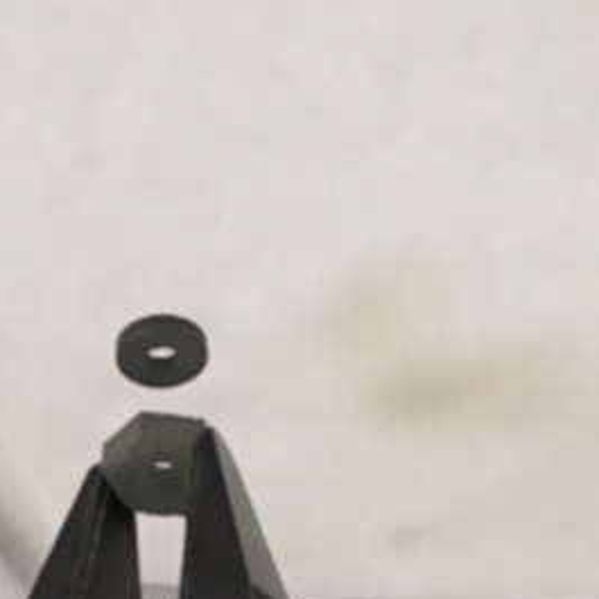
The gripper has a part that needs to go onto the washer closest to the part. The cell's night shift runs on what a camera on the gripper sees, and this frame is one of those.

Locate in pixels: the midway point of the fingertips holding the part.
(164, 447)
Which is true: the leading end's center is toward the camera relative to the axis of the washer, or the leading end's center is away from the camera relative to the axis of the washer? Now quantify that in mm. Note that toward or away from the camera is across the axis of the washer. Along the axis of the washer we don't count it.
Away, 3 mm
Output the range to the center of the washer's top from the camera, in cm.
11.7 cm
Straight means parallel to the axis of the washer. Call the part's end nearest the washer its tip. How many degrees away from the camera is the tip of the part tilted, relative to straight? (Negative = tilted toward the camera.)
6.7°
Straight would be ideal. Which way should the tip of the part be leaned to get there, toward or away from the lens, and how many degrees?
Toward the lens, 6.7°
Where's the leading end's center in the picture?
(164, 446)
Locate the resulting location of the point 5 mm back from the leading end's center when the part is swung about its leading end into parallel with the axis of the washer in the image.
(165, 478)
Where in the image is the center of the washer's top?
(162, 360)
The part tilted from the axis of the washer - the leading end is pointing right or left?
Right
